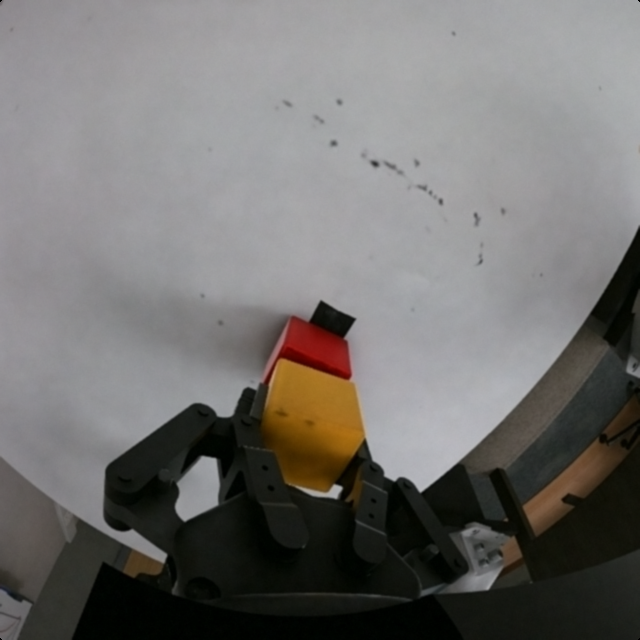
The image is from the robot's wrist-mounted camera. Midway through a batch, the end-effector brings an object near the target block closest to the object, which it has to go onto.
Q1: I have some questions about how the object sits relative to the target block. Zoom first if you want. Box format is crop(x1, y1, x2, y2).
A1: crop(230, 300, 450, 520)
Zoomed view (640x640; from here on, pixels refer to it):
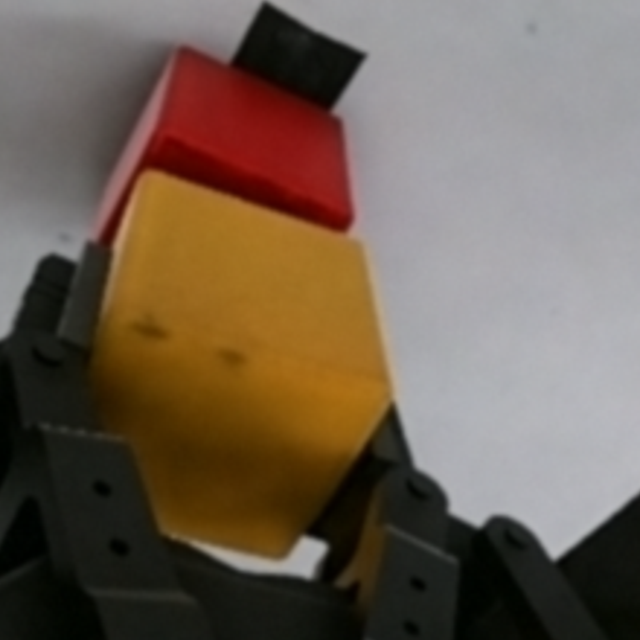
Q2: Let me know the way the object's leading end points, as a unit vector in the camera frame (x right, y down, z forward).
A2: [-0.01, -0.35, 0.94]
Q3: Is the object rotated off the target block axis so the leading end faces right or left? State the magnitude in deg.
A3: Left, 1.3°
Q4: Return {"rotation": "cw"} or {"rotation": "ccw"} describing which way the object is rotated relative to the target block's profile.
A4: {"rotation": "ccw"}
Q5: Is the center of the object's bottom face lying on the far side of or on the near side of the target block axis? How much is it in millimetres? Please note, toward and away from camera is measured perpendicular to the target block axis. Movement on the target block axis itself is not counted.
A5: Far side, 1.0 mm
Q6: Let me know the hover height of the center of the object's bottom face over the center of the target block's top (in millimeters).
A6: 10.6 mm
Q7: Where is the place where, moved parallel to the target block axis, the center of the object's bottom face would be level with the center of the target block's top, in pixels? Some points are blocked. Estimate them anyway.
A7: (220, 264)
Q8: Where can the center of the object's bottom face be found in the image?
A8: (217, 294)
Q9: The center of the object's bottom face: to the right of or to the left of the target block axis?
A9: Right
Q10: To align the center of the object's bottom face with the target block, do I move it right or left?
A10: Left
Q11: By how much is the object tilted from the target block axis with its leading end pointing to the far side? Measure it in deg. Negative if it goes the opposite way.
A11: 3.4
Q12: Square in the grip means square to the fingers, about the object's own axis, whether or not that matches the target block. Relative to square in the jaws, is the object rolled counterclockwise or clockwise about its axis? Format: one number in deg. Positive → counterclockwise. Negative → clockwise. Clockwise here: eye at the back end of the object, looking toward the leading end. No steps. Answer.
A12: 5.6
